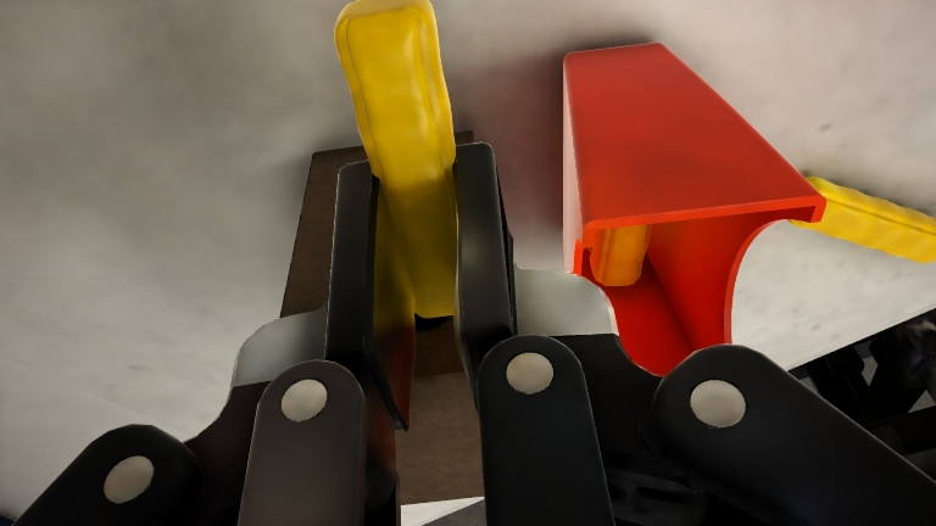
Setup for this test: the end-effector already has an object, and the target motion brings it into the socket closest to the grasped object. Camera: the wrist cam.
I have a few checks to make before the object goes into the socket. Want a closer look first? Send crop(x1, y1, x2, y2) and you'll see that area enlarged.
crop(220, 0, 620, 400)
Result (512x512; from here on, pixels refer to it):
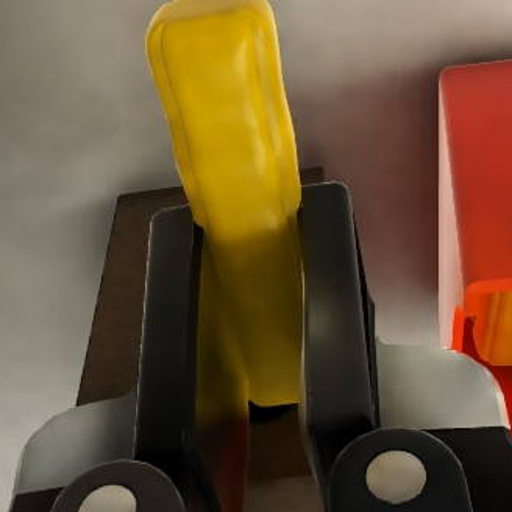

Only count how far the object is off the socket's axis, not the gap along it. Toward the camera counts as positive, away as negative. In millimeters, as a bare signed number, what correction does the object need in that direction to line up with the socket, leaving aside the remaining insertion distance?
-5

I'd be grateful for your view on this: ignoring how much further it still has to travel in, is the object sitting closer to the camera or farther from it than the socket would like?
closer
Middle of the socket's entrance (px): [250, 390]
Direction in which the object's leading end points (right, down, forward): [0.14, 0.76, 0.63]
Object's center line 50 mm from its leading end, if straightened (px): [210, 48]
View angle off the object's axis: 48°

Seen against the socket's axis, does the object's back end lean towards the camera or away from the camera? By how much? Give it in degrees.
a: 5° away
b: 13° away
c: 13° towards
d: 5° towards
a
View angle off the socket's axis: 44°
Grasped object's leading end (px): [288, 383]
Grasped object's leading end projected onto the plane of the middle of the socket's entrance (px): [293, 406]
